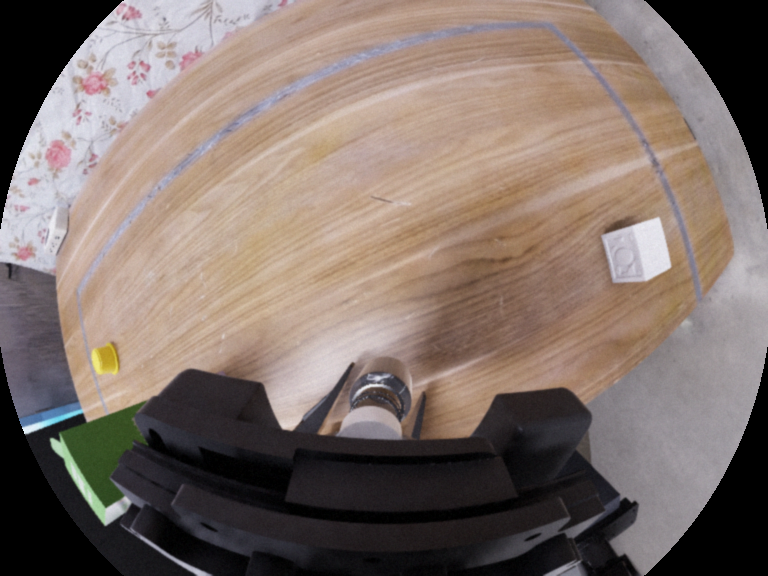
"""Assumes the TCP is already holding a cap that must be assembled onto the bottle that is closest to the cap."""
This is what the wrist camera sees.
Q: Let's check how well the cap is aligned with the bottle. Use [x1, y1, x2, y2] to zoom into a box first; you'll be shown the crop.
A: [330, 370, 430, 470]
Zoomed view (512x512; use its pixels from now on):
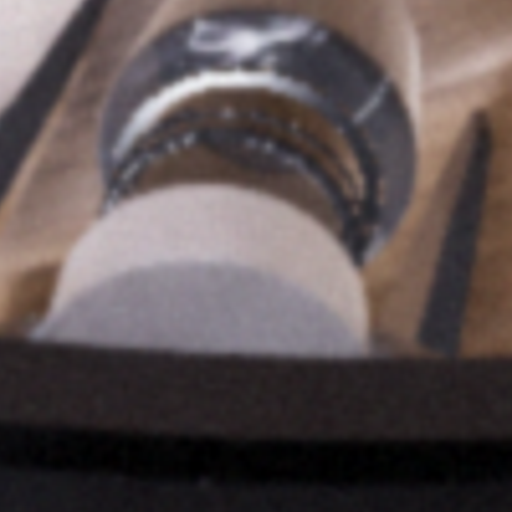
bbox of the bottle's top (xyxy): [95, 130, 361, 360]
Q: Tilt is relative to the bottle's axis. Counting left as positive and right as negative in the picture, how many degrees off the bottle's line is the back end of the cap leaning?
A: -5°
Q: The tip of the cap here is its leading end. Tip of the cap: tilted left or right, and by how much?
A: Left by 5°
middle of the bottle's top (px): (227, 250)
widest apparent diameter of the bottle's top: 268 px
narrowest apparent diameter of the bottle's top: 226 px
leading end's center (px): (210, 318)
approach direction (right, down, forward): [0.10, 0.02, 0.99]
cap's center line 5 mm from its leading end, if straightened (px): (204, 338)
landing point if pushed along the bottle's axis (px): (219, 290)
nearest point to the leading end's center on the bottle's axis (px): (218, 277)
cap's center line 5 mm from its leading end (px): (208, 339)
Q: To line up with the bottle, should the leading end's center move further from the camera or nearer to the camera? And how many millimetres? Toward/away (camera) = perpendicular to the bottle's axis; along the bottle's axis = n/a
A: 6.0 mm nearer
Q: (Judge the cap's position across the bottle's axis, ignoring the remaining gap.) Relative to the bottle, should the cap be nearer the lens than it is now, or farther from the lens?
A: Nearer
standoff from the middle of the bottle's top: 7.4 mm
